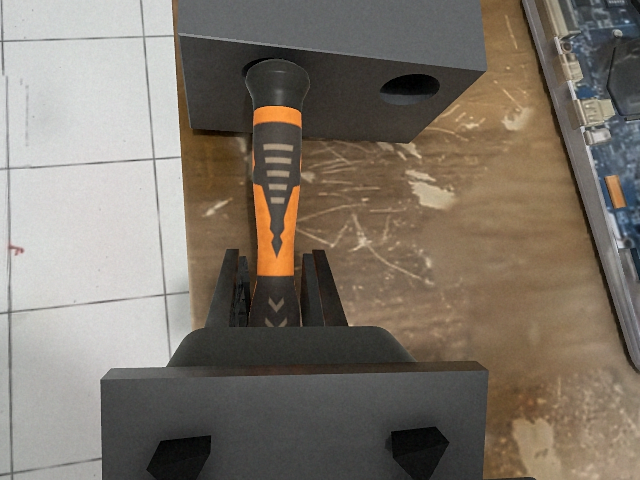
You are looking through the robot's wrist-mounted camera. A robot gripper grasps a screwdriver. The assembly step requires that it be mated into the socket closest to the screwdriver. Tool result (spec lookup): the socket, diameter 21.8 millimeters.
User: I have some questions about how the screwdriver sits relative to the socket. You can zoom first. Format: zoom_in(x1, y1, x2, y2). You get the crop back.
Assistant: zoom_in(80, 0, 460, 380)
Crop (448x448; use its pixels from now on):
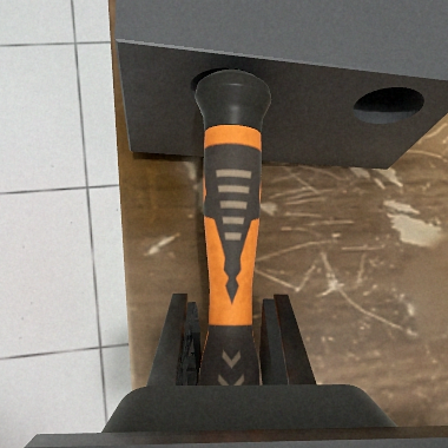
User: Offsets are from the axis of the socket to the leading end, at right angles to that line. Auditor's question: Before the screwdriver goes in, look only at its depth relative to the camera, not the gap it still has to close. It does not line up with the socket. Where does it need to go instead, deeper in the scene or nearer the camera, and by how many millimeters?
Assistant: Deeper in the scene, 9.1 mm
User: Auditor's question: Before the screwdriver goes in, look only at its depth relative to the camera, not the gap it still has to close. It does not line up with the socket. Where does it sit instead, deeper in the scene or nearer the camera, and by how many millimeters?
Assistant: Nearer the camera, 9.1 mm
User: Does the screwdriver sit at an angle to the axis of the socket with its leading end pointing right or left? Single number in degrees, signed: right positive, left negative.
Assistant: 1
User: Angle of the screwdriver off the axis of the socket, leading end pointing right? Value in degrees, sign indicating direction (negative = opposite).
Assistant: 1
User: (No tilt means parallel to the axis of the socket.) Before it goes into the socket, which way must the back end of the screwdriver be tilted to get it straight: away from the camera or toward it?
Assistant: The back end must be tilted 9° toward the camera.
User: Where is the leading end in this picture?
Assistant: (233, 74)
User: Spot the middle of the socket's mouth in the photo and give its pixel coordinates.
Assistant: (227, 90)
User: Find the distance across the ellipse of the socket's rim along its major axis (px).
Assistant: 76 px
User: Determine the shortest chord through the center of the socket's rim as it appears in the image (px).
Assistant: 42 px
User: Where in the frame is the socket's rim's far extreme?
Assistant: (228, 109)
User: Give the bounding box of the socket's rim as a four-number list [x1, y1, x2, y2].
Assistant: [189, 68, 265, 109]
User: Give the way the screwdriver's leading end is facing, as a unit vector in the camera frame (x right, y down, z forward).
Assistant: [0.01, -1.00, 0.03]
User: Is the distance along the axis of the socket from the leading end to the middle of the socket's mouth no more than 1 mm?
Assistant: yes
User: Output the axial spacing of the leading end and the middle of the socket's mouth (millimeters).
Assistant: 0.8 mm
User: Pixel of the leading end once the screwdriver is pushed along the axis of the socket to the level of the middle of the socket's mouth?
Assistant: (233, 72)
